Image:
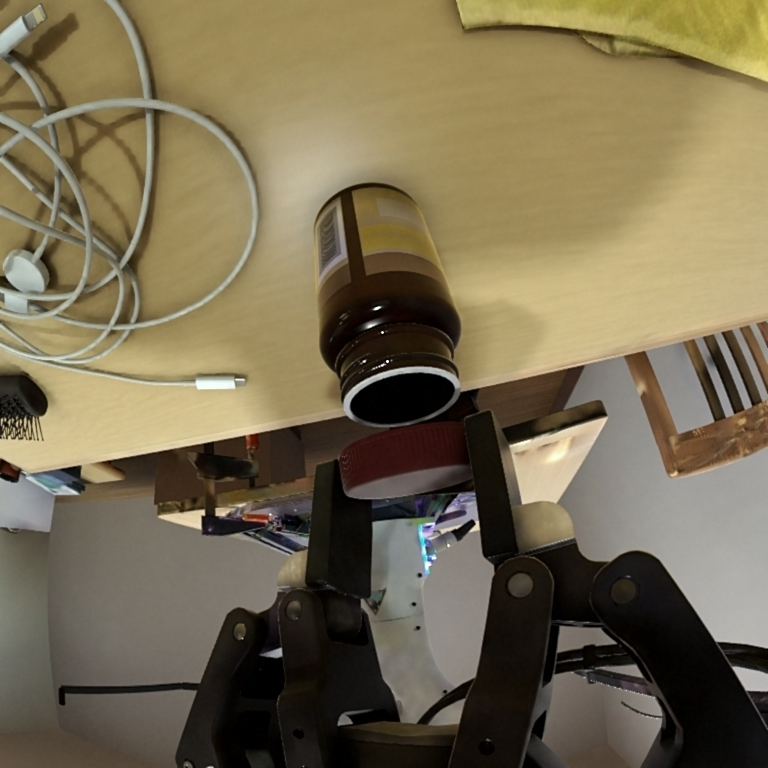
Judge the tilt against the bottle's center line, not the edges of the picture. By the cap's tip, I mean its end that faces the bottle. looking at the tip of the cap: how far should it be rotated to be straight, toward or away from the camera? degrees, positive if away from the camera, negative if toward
+5.5°

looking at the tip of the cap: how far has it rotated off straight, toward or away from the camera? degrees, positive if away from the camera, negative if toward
-5.5°

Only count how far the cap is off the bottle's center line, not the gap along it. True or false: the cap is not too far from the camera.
False

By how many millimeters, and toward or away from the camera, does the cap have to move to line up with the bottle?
2.3 mm toward the camera.
